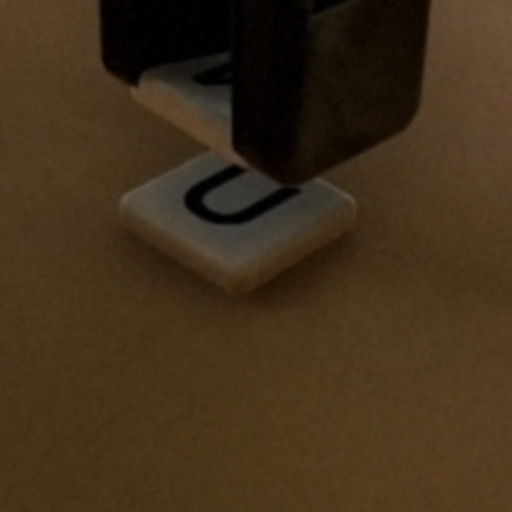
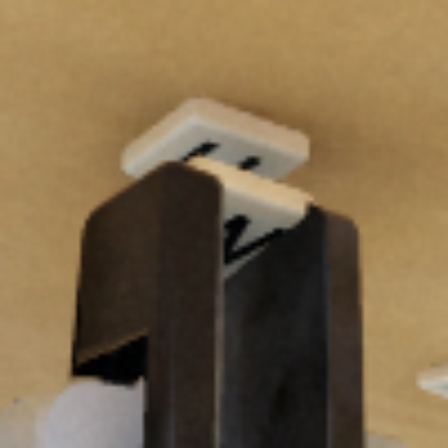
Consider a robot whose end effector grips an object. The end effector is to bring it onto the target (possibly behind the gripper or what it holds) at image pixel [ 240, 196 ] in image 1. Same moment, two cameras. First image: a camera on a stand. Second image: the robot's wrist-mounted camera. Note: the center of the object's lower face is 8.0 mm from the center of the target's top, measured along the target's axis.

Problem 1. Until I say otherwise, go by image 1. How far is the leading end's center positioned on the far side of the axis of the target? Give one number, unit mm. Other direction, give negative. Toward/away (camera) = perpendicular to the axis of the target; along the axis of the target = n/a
4

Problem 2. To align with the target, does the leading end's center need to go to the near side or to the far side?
near side

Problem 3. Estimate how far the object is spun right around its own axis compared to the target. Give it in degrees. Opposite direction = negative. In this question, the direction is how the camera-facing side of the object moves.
-2

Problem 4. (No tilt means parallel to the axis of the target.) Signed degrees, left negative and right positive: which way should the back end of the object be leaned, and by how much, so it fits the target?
-9°

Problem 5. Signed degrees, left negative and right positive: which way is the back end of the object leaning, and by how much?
+9°

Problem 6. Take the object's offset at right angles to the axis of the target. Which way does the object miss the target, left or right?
right

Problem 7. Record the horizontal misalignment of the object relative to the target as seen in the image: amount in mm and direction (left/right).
1 mm right

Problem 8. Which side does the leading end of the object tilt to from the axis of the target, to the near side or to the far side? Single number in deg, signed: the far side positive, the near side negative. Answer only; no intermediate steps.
-7

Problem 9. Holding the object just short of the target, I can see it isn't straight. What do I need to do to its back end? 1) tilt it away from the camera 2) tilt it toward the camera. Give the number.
2
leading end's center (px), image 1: (249, 119)
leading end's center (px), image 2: (213, 210)
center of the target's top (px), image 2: (214, 168)
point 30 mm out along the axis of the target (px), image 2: (207, 385)
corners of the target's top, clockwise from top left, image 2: (117, 174), (194, 118), (314, 161), (232, 211)
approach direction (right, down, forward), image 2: [0.03, -0.81, 0.59]
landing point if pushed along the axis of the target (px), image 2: (215, 155)
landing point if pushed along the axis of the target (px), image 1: (248, 178)
